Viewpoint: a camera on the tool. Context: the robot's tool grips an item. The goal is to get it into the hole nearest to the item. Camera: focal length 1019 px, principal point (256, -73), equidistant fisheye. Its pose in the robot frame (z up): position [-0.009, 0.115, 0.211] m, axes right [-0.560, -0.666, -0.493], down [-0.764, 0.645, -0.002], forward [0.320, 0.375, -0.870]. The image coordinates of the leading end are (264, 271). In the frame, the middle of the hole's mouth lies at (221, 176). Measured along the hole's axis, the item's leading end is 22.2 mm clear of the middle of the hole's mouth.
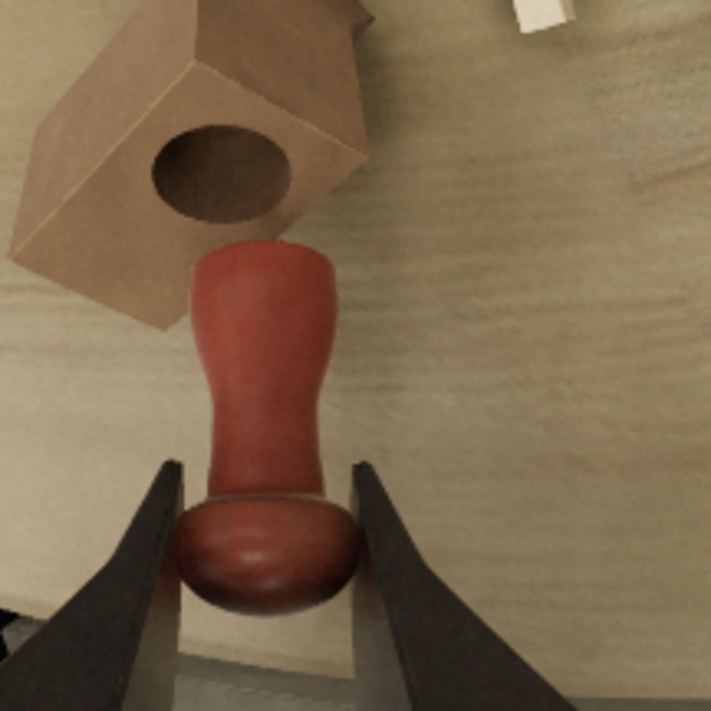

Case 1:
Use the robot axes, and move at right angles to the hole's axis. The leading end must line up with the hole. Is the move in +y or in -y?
+y

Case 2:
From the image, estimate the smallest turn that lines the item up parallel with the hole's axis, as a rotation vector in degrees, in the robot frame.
[8, 9, 7]

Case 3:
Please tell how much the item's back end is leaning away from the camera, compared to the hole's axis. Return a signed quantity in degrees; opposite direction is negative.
14

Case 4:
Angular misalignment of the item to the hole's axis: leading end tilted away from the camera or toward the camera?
Toward

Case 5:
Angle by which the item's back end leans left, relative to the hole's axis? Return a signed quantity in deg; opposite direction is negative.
1
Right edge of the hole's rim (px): (292, 176)
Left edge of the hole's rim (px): (151, 176)
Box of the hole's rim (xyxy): [151, 125, 291, 223]
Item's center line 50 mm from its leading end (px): (266, 567)
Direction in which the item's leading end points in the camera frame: [0.00, -0.70, 0.71]
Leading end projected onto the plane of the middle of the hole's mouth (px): (261, 178)
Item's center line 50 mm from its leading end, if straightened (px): (270, 543)
